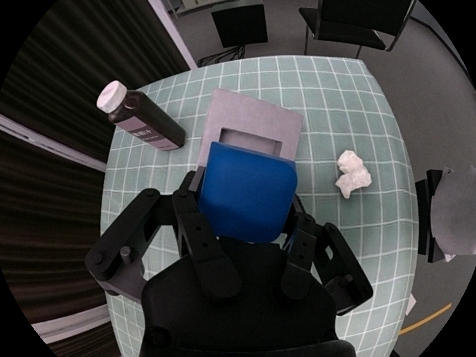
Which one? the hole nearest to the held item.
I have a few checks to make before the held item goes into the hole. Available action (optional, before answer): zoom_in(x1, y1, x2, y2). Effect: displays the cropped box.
zoom_in(170, 100, 360, 290)
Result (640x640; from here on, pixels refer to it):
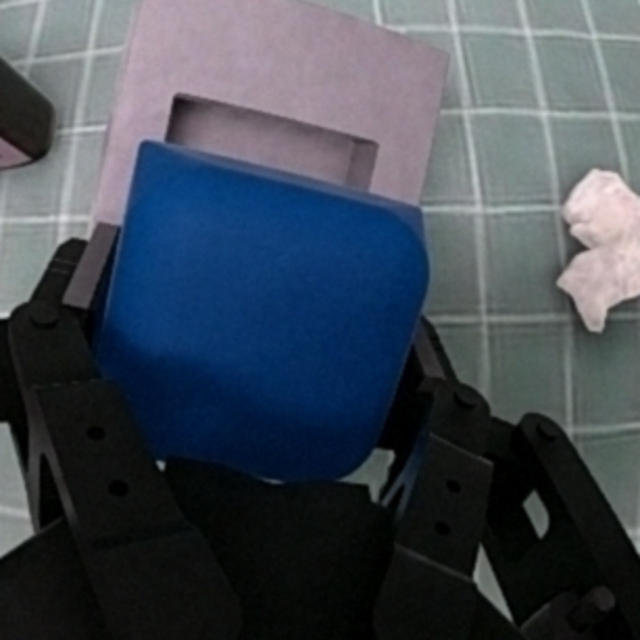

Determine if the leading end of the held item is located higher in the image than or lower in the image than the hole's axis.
lower

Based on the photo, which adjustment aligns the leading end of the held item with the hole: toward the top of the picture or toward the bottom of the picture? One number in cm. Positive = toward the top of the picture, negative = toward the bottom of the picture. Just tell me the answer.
1.09

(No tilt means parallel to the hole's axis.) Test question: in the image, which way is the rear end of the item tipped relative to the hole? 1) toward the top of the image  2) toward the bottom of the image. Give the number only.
1

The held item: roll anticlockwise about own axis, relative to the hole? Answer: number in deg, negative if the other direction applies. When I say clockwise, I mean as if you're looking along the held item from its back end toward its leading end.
-1

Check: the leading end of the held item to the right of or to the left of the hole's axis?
left

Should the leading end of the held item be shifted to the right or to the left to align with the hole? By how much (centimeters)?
right, 1.23 cm

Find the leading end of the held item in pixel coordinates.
(239, 278)

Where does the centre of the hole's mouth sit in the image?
(260, 226)

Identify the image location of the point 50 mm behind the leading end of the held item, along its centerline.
(261, 337)

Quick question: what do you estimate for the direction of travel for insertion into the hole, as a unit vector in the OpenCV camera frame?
[-0.27, -0.23, 0.94]

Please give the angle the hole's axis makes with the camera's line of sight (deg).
21°

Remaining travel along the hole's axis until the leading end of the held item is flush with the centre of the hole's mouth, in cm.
1.87 cm
